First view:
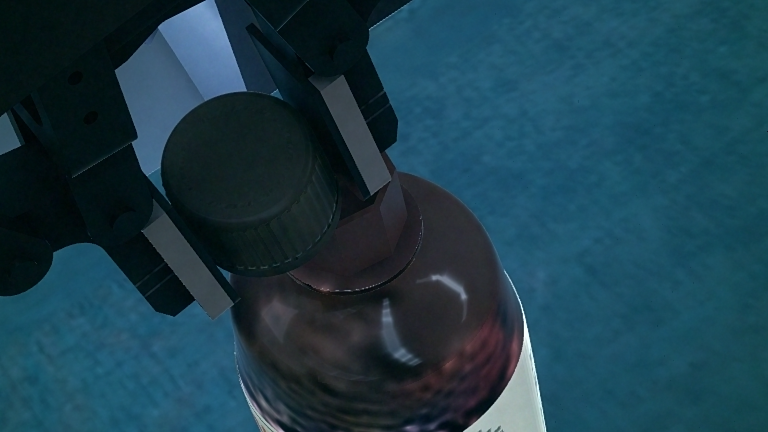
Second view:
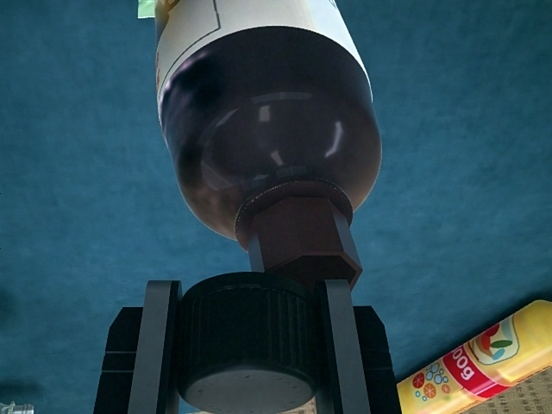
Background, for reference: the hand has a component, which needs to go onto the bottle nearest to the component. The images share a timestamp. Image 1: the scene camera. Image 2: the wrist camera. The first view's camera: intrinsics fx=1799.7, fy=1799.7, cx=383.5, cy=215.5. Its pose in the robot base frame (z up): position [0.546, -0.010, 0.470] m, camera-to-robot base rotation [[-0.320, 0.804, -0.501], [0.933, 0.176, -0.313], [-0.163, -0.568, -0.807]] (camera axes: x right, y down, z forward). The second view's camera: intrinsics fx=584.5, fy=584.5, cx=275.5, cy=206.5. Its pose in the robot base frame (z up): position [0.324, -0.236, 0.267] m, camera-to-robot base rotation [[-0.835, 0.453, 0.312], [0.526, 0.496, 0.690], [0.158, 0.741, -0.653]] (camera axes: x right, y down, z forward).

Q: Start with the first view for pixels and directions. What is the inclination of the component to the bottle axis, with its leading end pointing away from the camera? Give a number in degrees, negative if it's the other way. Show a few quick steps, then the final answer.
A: If it were straight, the component would be seen about 38° from end-on
It's seen about 32° from end-on
Its back end leans 38 - 32 = 6° toward the camera, so its leading end points away from the camera
So: 6
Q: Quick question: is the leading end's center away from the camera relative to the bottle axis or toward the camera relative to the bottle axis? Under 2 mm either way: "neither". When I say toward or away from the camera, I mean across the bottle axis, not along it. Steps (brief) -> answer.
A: The first view: leading end at (264, 206), bottle at (331, 176)
The second view: leading end at (247, 307), bottle at (309, 283)
Let g be the gap along the axis, d the offset away from the first view's camera, and s the offset to the right in the first view
s ≈ -14.1 mm
In the first view it looks -1.5 mm out along the axis: 0.61 g + 0.79 d + 0.03 s = -1.5
In the second view it looks 2.0 mm out along the axis: 0.84 g - 0.46 d + 0.28 s = 2.0
Solving: g = 4.5 mm, d = -4.8 mm
So: toward
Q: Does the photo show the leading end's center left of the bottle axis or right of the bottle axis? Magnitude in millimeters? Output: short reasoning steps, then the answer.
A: Leading end at (264, 206), bottle at (331, 176)
Gap along the axis ≈ 4.4 mm
Pushed straight on, it lands at (269, 219)
Its miss has a component of 72.7 px left
Scale that way ≈ 5.17 px/mm
Offset = 72.7 / 5.17 = 14.1 mm
So: left, 14.1 mm
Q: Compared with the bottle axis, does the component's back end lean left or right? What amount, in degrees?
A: left, 5°
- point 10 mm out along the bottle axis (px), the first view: (321, 146)
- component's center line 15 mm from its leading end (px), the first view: (242, 169)
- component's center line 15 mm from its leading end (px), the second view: (248, 372)
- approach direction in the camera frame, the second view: [-0.16, -0.74, 0.65]
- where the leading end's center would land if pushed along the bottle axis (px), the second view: (245, 290)
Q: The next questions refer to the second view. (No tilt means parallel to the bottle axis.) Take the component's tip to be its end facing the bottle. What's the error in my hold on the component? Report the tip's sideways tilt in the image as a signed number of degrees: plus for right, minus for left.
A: 7°
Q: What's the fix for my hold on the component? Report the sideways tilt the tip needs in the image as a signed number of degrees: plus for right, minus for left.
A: -7°
